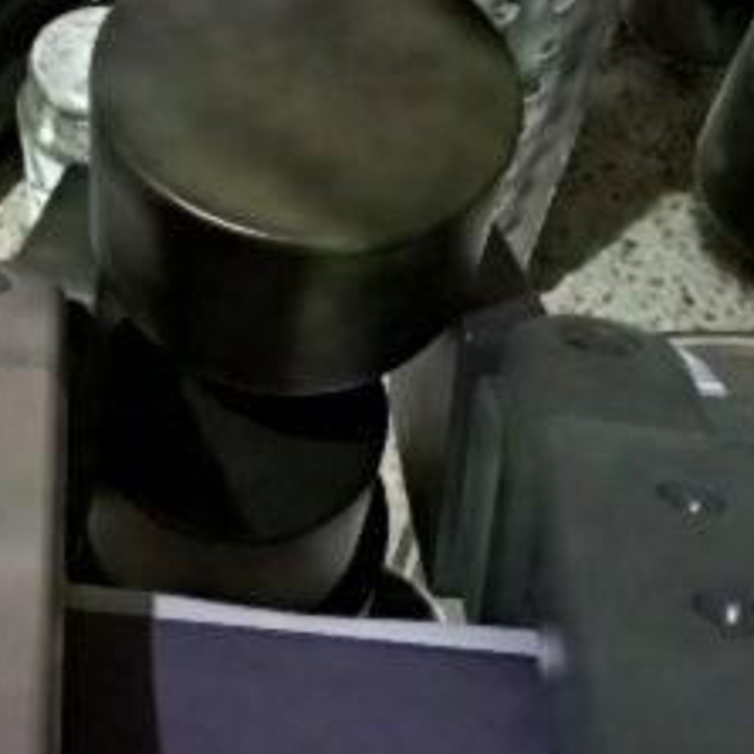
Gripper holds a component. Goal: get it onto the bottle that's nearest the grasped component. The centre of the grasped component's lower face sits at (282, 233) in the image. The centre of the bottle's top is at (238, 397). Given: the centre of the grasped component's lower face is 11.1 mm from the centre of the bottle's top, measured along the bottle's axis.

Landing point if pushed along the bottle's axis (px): (269, 314)
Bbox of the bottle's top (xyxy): [86, 274, 389, 541]
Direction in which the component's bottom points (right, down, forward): [-0.08, 0.68, 0.73]

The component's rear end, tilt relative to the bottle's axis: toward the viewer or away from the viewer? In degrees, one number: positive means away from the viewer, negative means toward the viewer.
-1.2

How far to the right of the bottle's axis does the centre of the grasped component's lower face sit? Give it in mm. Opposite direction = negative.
1.5

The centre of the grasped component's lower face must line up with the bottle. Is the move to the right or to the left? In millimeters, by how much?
Left, 1.5 mm

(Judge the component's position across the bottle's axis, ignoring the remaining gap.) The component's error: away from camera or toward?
Away from the camera.

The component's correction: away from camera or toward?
Toward the camera.
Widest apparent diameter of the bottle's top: 307 px
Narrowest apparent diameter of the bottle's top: 266 px
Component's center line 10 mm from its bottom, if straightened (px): (296, 150)
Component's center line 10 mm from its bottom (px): (295, 152)
